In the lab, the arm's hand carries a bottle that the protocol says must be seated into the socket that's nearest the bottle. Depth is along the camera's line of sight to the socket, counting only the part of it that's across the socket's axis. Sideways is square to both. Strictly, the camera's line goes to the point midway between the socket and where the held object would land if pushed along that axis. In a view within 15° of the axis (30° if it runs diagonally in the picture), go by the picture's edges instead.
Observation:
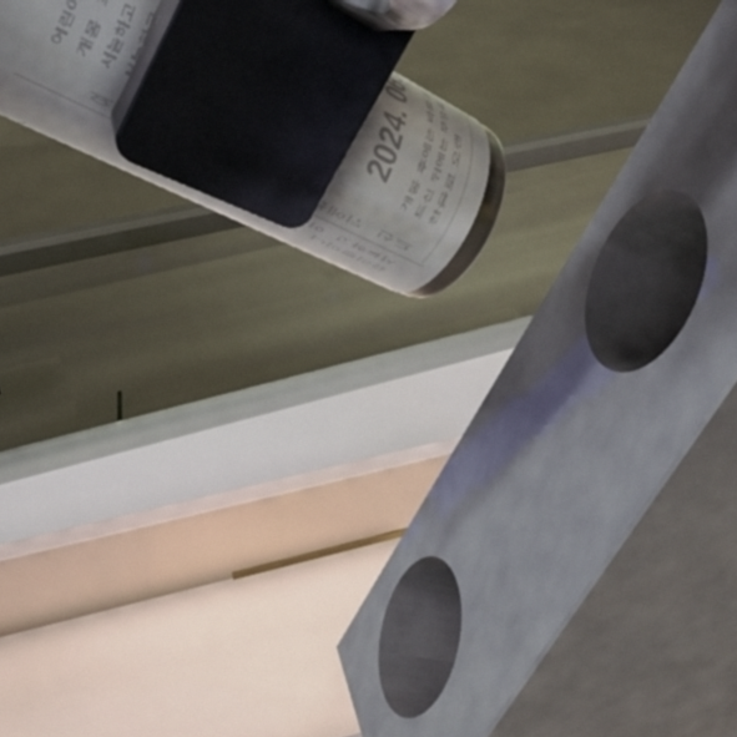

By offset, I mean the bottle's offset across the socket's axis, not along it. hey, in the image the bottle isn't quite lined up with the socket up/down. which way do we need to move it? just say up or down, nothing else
up
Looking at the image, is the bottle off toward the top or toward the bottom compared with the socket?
It's off toward the bottom of the image.
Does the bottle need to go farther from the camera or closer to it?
Closer to the camera, by 2 mm.
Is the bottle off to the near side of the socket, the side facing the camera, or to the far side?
far
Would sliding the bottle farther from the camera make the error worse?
Yes
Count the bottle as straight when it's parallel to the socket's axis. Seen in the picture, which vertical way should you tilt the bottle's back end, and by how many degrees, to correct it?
Down, 5°
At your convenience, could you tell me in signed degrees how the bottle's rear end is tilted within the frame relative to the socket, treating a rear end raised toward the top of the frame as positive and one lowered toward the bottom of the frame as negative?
+5°
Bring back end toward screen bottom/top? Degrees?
Toward screen bottom, 5°
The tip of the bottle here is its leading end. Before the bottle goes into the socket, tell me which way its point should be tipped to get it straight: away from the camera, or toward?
Toward
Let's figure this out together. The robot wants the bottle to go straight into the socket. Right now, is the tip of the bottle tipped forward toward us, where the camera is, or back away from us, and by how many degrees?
Back away from us, 3 degrees.
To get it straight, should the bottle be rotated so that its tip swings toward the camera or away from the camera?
Toward the camera
